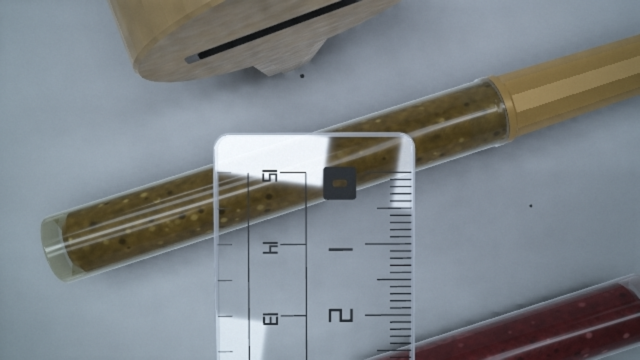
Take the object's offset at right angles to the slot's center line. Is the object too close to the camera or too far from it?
Too close

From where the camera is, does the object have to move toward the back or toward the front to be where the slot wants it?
back

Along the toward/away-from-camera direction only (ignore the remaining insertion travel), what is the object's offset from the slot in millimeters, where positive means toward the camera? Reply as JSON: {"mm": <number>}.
{"mm": 8}

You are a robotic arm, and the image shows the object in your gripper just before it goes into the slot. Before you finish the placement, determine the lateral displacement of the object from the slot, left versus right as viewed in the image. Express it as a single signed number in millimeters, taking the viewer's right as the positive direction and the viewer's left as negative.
-3 mm

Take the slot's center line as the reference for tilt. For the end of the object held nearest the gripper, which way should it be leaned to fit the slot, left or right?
right

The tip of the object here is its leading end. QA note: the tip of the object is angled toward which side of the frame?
Right
